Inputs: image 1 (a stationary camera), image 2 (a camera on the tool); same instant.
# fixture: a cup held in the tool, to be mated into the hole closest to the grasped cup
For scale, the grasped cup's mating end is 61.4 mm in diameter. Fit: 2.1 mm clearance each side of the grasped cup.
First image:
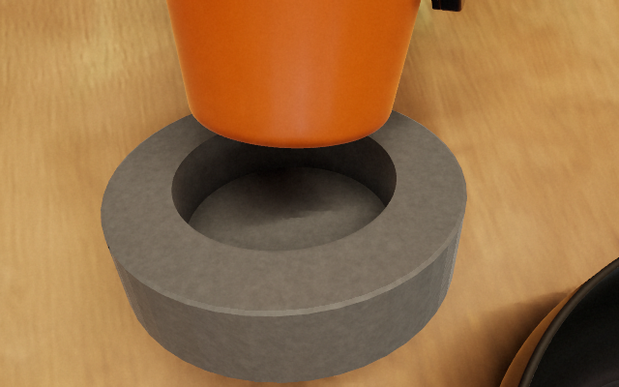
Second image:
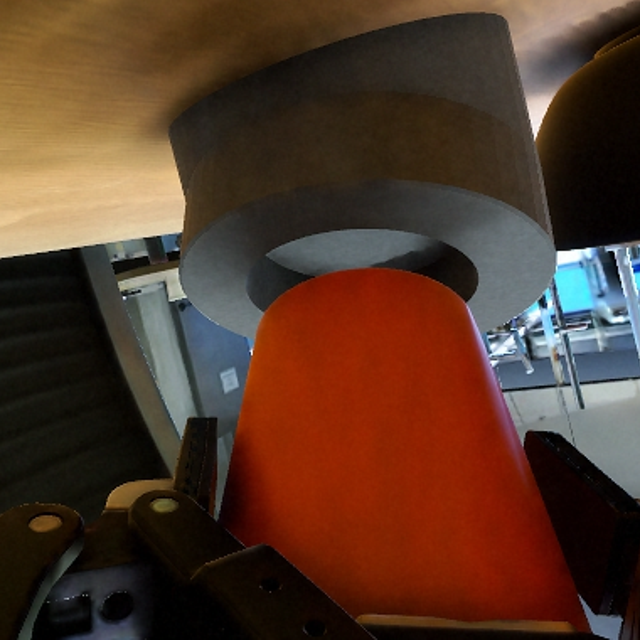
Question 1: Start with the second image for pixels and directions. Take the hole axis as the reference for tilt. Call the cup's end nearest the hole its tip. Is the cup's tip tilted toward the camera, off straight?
No.
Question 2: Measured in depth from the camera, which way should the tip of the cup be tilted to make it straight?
Toward the camera
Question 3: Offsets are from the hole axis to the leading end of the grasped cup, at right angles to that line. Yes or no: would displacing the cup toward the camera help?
No
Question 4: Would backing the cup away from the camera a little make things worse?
No
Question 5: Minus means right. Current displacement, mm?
-0.8 mm
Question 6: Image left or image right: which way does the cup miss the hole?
Image right
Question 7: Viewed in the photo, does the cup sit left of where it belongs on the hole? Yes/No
No
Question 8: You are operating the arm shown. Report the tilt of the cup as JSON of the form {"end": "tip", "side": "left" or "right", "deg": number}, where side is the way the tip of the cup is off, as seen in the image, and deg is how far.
{"end": "tip", "side": "left", "deg": 2}
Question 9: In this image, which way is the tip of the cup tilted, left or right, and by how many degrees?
Left, 2 degrees
